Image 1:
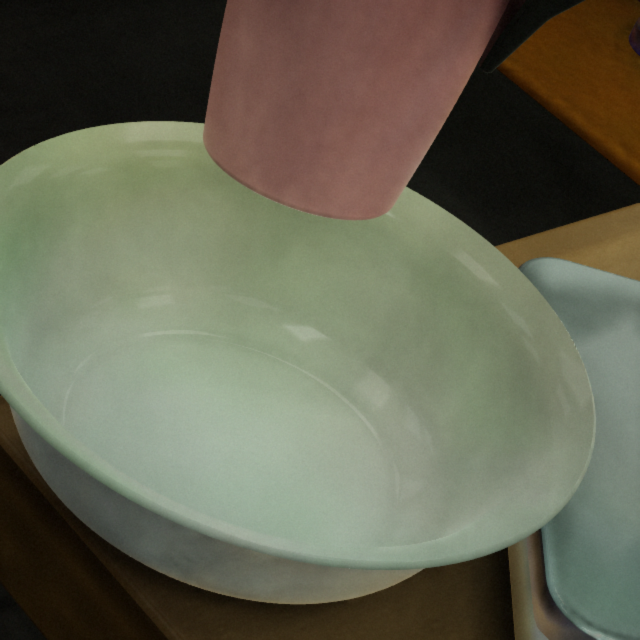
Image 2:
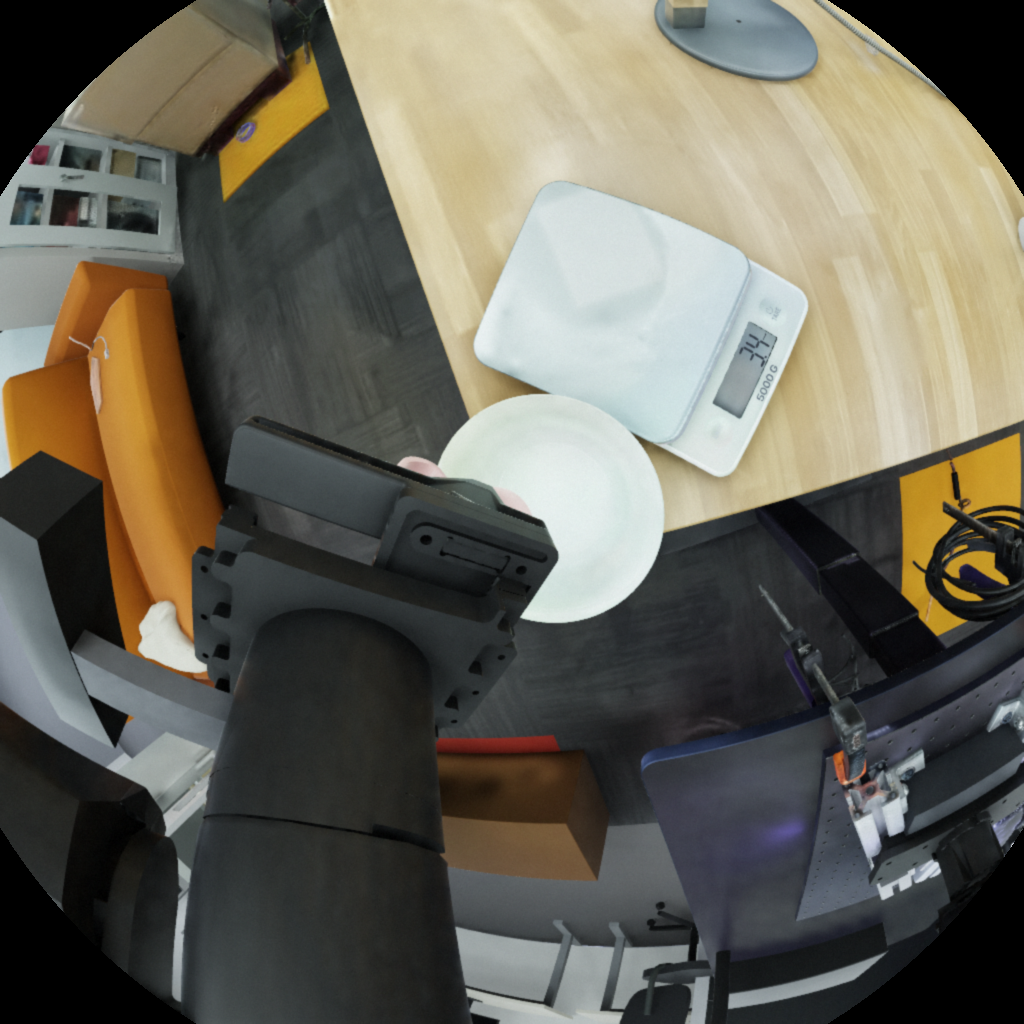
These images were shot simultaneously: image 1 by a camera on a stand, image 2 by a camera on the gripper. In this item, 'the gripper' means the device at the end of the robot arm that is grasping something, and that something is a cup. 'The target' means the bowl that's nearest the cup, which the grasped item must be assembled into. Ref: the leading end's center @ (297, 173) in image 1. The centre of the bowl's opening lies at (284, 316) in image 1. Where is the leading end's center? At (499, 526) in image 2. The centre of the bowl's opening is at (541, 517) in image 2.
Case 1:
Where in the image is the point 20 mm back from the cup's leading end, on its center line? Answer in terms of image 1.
(325, 97)

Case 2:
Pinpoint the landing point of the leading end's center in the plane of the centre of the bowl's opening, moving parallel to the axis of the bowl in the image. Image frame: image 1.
(262, 264)

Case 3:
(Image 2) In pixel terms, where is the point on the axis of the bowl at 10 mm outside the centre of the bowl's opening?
(537, 522)

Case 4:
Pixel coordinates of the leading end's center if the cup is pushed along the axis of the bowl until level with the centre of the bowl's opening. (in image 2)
(512, 513)

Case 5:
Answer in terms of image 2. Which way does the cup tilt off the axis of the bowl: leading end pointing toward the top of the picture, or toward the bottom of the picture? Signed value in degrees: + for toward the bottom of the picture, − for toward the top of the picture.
5.5

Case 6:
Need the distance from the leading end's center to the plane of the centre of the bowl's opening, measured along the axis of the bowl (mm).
27.7 mm

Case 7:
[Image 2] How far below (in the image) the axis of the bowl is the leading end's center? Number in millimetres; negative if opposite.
-1.4

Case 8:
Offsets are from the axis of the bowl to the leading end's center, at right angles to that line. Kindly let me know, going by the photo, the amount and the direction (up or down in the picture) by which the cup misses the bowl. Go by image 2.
Up, 1.4 mm

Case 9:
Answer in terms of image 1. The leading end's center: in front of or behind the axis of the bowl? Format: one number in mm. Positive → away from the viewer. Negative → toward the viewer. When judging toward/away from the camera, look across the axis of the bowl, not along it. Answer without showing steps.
17.2

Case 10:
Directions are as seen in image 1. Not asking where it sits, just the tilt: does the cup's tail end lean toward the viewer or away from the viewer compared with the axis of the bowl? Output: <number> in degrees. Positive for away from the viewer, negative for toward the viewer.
10.5

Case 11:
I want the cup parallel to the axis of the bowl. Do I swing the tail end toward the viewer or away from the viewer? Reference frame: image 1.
toward
